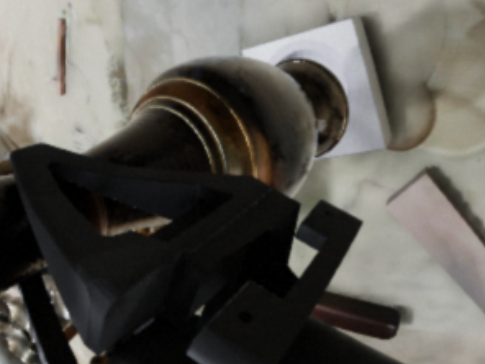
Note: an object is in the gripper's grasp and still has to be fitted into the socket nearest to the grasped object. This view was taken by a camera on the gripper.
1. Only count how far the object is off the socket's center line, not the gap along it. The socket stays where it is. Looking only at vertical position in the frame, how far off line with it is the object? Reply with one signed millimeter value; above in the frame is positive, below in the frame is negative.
+12 mm
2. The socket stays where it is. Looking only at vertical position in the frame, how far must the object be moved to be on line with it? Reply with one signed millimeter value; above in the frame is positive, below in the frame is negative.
-12 mm
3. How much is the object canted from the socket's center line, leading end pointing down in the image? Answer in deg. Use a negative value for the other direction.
5
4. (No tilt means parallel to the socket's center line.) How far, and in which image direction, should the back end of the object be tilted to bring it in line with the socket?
4° to the right
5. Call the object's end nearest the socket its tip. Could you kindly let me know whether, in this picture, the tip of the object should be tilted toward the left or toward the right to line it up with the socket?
The tip should be tilted toward the left.
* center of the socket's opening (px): [308, 89]
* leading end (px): [301, 108]
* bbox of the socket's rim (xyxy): [271, 49, 347, 128]
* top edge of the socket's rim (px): [309, 49]
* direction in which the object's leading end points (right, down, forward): [0.54, -0.12, 0.83]
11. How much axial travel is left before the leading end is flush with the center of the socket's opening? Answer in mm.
Can't tell exactly from this far: roughly 74 to 118 mm. A closer look would help.
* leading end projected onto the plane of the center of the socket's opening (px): [334, 81]
